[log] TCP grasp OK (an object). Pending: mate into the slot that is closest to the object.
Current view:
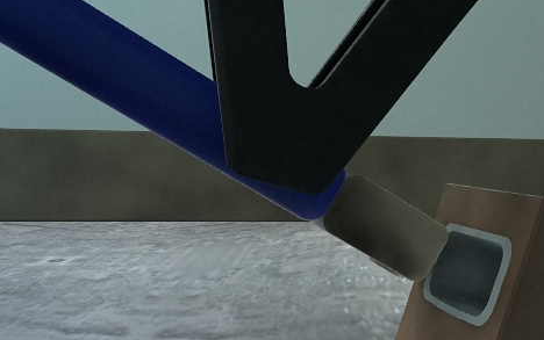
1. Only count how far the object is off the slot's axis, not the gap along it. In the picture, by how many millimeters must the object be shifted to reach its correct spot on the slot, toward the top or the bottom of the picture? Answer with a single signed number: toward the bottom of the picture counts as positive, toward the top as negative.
+0.6 mm
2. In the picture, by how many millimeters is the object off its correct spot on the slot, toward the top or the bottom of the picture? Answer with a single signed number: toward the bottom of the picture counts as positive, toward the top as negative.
-0.6 mm
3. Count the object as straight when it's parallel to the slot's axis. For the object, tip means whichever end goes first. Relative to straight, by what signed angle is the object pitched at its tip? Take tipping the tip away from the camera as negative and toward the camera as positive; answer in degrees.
+5°
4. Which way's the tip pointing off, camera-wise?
Toward the camera.
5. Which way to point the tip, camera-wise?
Away from the camera.
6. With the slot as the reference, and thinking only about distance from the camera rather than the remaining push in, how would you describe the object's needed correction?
Closer to the camera
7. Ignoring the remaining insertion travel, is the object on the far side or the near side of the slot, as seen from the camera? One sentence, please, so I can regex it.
It is on the far side.
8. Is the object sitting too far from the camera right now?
Yes
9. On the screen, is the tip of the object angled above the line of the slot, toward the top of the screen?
No
